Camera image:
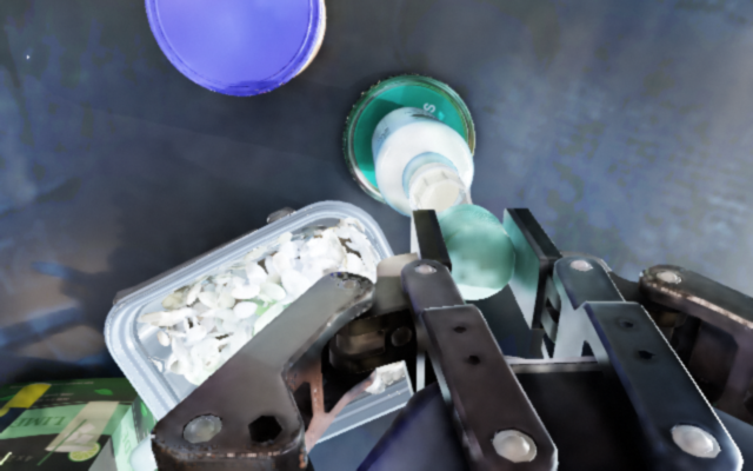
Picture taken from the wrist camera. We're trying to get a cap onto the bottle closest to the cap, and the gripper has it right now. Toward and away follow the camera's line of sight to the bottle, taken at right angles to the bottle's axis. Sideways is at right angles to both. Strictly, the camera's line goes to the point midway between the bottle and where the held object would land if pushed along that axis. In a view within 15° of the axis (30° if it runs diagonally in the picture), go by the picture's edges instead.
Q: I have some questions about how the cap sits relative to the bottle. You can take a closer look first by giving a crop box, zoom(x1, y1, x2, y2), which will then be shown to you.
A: zoom(340, 160, 520, 340)
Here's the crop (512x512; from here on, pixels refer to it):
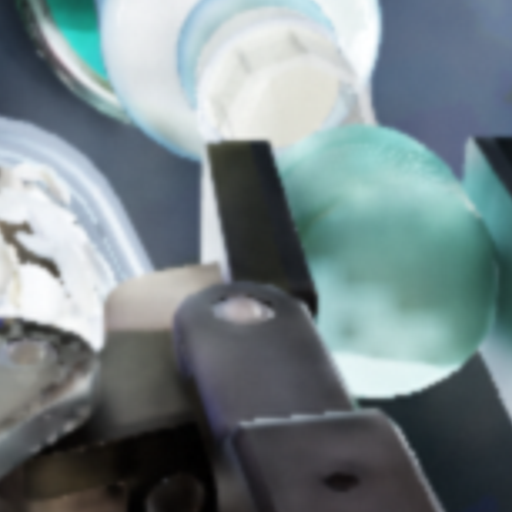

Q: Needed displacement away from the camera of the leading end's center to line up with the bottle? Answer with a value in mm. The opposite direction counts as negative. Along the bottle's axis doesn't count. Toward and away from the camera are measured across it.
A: -7

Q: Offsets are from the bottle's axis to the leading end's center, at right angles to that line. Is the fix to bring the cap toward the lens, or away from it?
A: Toward the lens, 7 mm.

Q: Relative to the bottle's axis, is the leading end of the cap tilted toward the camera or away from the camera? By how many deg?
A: 2° toward

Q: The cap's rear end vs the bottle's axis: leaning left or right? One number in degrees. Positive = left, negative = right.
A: 2
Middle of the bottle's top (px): (300, 132)
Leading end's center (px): (351, 224)
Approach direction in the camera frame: [-0.03, -0.31, 0.95]
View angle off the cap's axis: 23°
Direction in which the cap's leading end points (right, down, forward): [-0.02, -0.35, 0.94]
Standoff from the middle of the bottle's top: 20 mm
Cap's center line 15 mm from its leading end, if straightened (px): (377, 268)
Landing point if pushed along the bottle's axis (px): (323, 175)
